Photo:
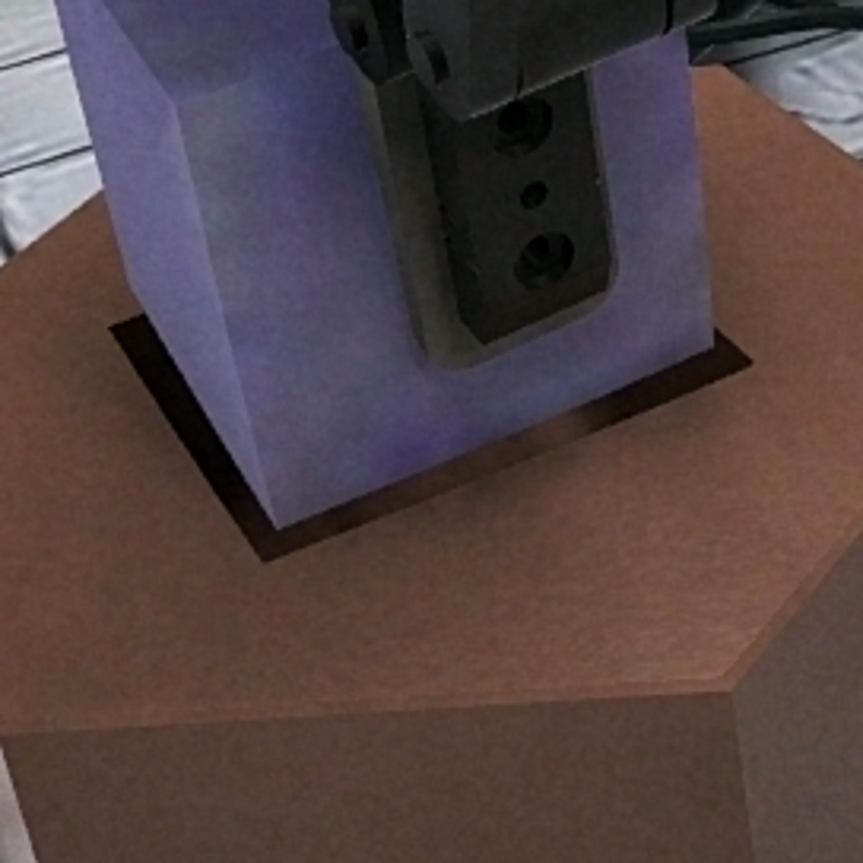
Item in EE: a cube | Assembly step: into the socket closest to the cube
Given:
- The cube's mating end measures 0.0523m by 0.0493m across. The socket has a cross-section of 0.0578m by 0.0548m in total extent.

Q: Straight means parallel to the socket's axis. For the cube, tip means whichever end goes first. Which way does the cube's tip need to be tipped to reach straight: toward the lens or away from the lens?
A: Toward the lens, by 7°.
